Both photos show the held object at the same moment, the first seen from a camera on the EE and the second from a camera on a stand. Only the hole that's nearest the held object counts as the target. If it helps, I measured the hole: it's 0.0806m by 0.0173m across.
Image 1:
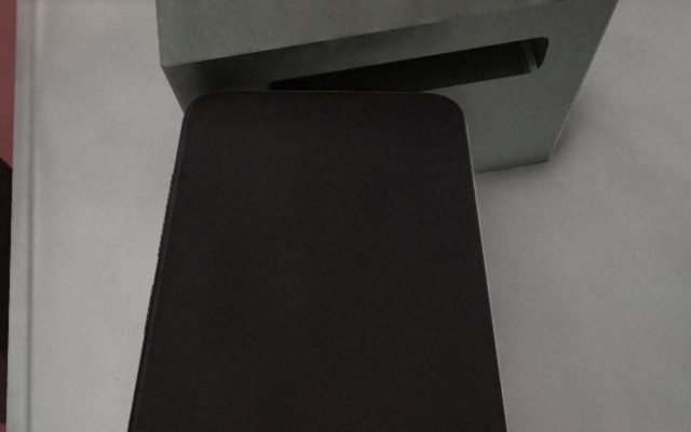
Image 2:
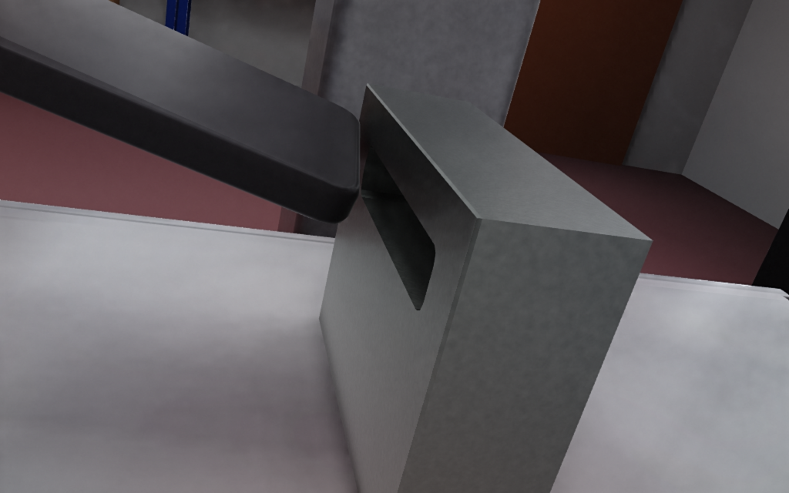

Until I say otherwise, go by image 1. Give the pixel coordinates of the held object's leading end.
(324, 101)
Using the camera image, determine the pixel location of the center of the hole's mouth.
(405, 77)
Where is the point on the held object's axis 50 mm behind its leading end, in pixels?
(322, 255)
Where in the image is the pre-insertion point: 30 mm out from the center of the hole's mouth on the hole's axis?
(427, 170)
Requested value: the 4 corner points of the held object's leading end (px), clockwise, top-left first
(203, 86), (445, 88), (440, 116), (208, 114)
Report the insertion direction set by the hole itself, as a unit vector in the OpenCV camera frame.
[-0.16, -0.90, 0.40]
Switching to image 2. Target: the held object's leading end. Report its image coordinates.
(355, 166)
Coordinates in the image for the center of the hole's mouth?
(390, 214)
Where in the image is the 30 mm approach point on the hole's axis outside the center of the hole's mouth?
(282, 201)
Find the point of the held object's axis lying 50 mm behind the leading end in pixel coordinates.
(195, 96)
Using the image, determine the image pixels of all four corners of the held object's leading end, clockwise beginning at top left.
(362, 119), (363, 194), (347, 227), (350, 145)
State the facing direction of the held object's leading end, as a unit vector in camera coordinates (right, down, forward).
[0.90, 0.37, 0.24]
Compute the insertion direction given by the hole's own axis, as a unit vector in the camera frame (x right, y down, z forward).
[0.95, 0.11, 0.29]
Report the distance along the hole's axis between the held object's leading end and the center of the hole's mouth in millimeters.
7 mm
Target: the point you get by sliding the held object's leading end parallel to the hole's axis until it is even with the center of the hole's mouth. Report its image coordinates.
(377, 169)
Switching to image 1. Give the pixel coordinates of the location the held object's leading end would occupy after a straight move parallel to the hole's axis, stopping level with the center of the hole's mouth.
(321, 81)
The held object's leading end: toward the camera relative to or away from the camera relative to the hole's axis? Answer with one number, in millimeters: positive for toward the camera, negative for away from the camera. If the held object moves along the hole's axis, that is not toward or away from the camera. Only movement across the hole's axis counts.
7
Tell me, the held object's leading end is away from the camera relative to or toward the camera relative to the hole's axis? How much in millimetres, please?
Toward, 7 mm
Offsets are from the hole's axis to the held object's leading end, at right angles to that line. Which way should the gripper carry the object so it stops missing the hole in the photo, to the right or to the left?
It should carry it to the right.
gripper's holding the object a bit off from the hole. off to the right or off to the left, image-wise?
to the left
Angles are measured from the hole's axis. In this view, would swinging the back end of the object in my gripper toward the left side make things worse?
Yes
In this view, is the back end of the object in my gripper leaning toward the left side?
Yes
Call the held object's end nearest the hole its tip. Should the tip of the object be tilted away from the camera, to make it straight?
No
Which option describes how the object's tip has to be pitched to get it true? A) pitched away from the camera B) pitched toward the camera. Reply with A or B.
B
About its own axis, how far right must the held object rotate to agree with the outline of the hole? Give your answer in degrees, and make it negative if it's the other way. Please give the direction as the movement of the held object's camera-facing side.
-5.0
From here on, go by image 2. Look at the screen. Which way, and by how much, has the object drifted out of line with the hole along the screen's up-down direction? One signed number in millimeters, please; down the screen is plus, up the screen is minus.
-13 mm
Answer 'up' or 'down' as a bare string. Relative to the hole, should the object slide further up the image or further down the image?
down
